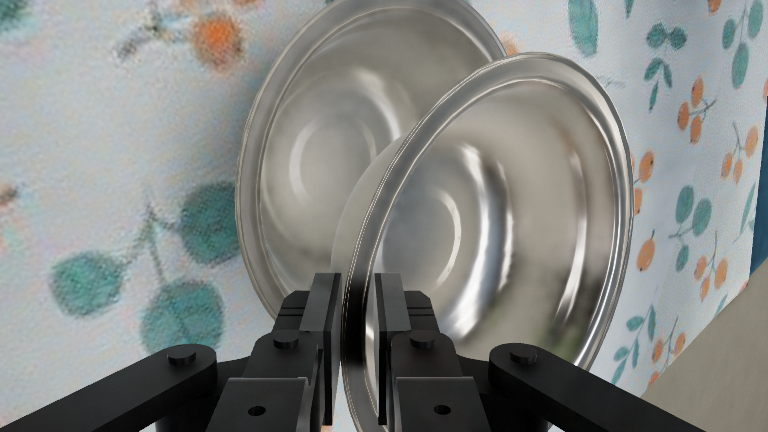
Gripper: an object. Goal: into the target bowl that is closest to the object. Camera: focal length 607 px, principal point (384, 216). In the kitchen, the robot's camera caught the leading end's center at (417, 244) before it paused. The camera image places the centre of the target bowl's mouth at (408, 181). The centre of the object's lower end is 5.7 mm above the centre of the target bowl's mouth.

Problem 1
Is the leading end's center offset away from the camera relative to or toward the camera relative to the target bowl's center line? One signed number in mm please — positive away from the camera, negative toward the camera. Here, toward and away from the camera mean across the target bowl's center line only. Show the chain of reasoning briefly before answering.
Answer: Leading end at (417, 244), target bowl at (408, 181)
Gap along the axis ≈ 5.7 mm
Pushed straight in, it lands at (406, 240)
Its miss has a component of 15.8 px away from the camera
Scale that way ≈ 1.98 px/mm
Offset = 15.8 / 1.98 = 8.0 mm
Answer: 8.0
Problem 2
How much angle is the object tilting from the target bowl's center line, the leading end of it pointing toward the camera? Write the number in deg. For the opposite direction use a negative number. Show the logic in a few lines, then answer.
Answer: If it were straight, the object would be seen about 47° from end-on
It's seen about 47° from end-on
Its rear end leans 47 - 47 = 0°
Answer: 0
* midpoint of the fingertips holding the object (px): (357, 318)
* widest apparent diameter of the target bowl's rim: 343 px
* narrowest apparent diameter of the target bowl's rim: 249 px
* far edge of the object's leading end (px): (477, 260)
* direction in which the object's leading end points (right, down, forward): [-0.65, -0.21, 0.73]
